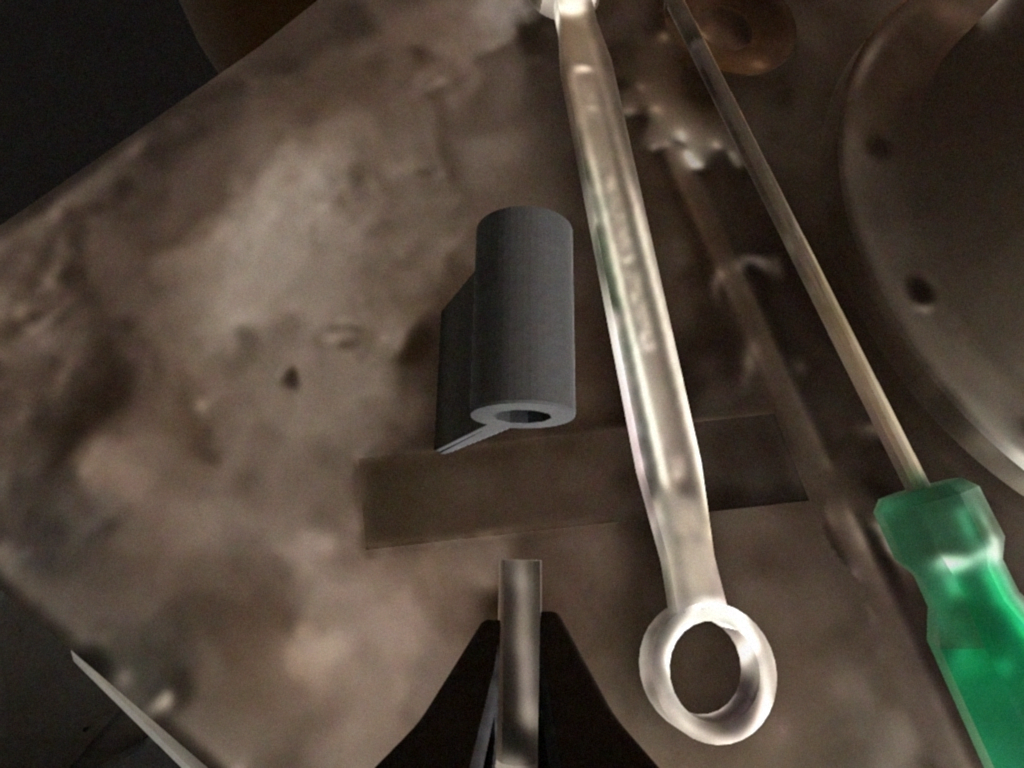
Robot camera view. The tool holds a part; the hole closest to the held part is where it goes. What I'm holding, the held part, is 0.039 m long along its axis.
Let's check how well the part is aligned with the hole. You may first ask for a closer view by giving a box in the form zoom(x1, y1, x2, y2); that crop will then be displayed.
zoom(280, 260, 760, 740)
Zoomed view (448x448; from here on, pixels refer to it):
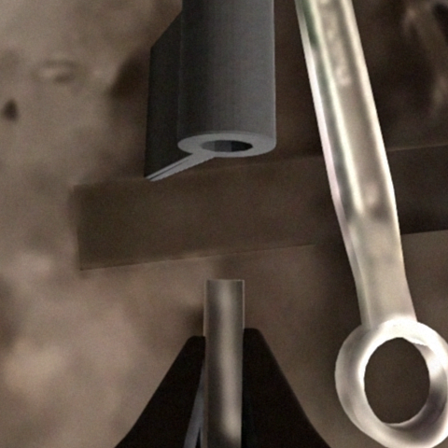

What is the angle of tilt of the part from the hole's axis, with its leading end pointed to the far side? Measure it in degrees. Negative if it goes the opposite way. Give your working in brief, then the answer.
If it were straight, the part would be seen about 89° from end-on
It's seen about 91° from end-on
Its back end leans 91 - 89 = 2° to the far side, so its leading end points to the near side
Answer: -2

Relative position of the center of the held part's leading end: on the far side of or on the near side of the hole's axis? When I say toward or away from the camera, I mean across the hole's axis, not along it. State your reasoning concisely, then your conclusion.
Leading end at (224, 279), hole at (226, 146)
Gap along the axis ≈ 27.2 mm
Pushed straight in, it lands at (225, 148)
Its miss has a component of 1.8 px to the far side
Scale that way ≈ 1.11 px/mm
Offset = 1.8 / 1.11 = 1.6 mm
Answer: Far side

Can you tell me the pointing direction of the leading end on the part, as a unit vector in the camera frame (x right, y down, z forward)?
[0.01, -0.96, 0.26]

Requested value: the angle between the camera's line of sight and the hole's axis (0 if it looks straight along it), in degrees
76

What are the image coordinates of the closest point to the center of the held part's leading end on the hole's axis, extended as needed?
(225, 279)
